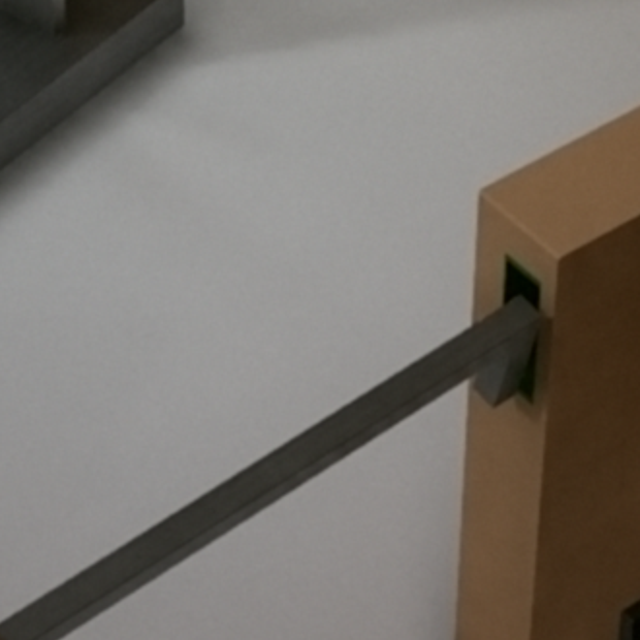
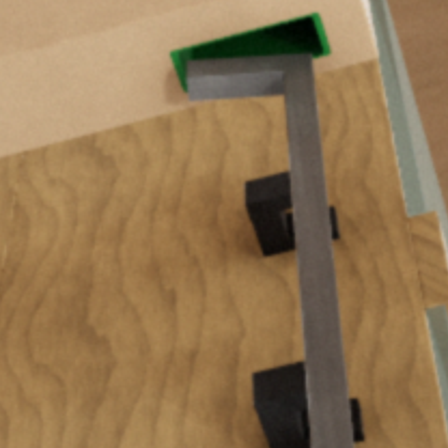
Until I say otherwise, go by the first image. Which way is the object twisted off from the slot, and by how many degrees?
Clockwise, 13°
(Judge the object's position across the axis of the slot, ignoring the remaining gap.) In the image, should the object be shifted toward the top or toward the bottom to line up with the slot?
Toward the top
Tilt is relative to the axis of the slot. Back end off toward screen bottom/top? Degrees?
Toward screen bottom, 3°
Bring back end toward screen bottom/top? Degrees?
Toward screen top, 3°
